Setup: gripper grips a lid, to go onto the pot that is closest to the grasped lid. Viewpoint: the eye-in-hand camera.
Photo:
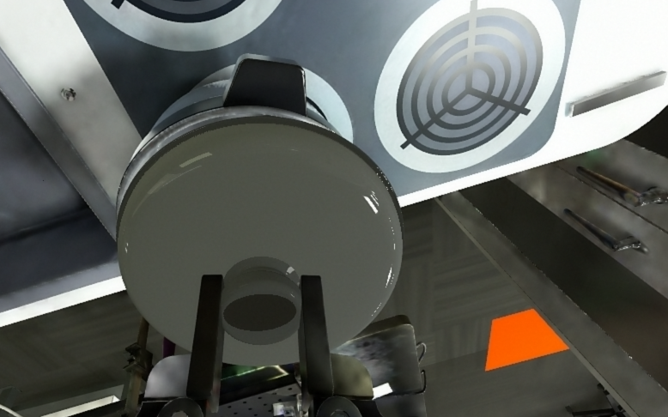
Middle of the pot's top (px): (248, 227)
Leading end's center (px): (261, 252)
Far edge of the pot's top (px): (258, 306)
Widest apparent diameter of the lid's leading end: 283 px
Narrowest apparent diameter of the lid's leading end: 232 px
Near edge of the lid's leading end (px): (249, 115)
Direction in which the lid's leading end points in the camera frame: [-0.02, -0.44, 0.90]
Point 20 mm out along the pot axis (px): (251, 256)
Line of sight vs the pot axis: 40.2°

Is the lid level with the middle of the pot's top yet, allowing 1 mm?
No
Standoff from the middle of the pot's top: 23.5 mm
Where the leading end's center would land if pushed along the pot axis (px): (257, 218)
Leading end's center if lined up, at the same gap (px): (251, 262)

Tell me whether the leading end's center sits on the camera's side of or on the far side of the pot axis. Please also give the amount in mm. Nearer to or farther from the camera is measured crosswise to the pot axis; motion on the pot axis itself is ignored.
Camera's side, 5.0 mm

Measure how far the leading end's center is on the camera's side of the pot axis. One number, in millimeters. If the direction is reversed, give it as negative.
5.0

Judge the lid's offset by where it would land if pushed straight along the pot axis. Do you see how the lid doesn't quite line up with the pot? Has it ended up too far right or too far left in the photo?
It's ended up too far right.

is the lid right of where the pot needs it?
yes

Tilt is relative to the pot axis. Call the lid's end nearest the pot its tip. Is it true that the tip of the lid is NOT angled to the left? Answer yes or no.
yes

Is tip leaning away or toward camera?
away

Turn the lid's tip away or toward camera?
toward
